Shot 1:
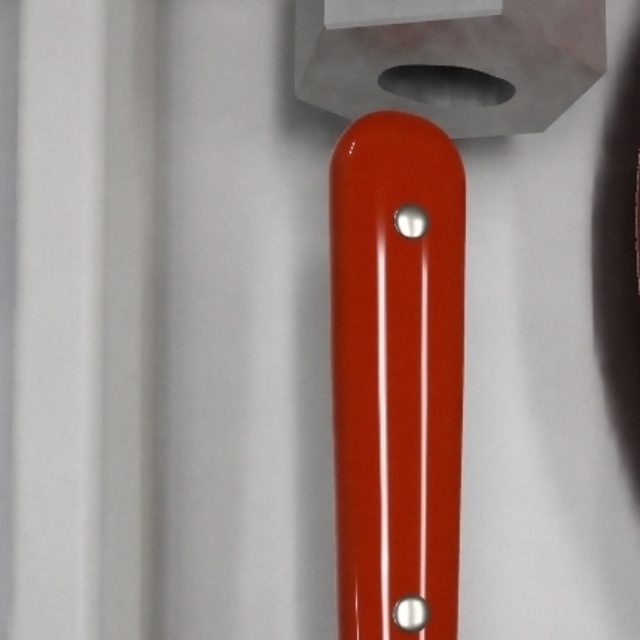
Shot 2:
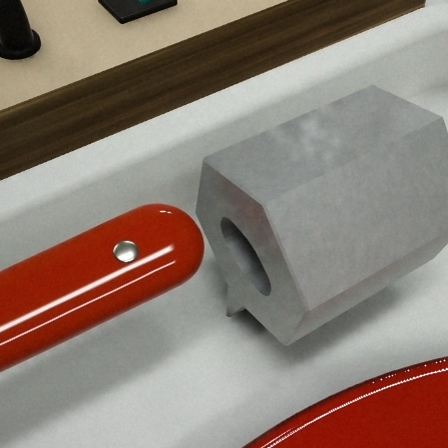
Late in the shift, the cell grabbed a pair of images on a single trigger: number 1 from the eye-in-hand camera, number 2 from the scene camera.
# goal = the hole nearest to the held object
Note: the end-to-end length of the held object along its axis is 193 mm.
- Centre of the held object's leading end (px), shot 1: [398, 113]
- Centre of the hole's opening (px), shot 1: [447, 87]
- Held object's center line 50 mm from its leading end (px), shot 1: [397, 479]
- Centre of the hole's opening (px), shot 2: [245, 256]
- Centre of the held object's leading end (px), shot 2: [197, 228]
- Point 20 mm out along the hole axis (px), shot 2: [164, 298]
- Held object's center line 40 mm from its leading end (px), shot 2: [12, 315]
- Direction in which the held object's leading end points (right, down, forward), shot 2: [0.80, -0.44, 0.40]
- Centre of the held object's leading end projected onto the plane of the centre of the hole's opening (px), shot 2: [227, 214]
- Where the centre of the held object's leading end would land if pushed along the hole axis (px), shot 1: [398, 62]
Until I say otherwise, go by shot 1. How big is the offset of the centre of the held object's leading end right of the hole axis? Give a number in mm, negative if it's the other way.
-6.9
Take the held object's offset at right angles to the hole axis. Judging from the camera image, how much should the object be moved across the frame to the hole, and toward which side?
6.9 mm toward the right
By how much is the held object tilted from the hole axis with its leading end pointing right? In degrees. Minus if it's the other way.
0
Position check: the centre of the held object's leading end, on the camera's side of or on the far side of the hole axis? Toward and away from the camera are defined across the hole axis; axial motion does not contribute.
Camera's side
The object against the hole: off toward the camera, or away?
toward the camera
